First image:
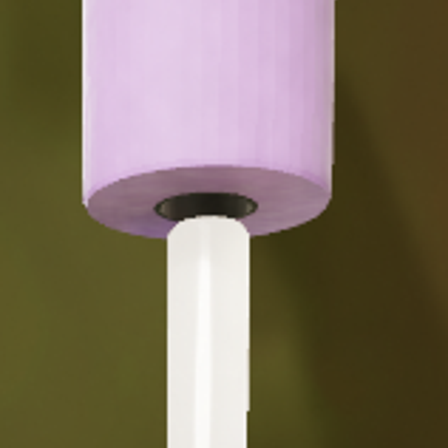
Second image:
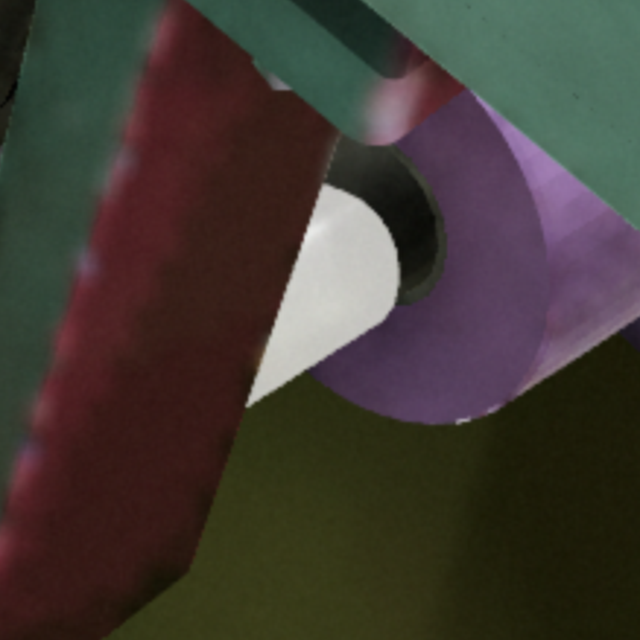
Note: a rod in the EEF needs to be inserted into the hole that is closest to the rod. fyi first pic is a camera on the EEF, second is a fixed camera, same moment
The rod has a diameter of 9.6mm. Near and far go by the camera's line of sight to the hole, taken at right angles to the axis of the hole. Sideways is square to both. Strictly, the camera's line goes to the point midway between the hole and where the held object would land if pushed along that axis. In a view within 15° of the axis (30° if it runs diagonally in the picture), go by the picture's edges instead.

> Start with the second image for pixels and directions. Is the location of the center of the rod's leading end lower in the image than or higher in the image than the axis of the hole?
lower
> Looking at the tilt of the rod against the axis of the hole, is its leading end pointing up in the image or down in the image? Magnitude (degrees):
0 degrees
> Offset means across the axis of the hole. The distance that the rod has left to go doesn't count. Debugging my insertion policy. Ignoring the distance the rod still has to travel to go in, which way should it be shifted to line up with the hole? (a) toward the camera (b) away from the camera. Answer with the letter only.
a
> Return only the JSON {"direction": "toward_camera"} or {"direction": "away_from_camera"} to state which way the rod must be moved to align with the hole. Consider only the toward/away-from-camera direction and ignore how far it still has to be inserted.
{"direction": "toward_camera"}
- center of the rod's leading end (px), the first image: (208, 226)
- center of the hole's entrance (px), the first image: (205, 208)
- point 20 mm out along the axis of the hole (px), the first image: (204, 382)
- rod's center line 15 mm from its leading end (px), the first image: (207, 353)
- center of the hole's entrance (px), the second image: (368, 215)
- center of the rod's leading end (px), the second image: (349, 248)
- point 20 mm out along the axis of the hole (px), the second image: (157, 348)
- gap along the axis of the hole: 1.5 mm
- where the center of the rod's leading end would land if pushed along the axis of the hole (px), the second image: (364, 238)
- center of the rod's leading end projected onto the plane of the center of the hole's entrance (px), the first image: (208, 213)
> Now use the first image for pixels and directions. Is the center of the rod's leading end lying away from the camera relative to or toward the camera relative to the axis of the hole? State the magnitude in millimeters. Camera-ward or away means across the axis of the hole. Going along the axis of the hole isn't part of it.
away, 1.7 mm
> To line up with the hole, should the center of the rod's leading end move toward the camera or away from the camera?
toward
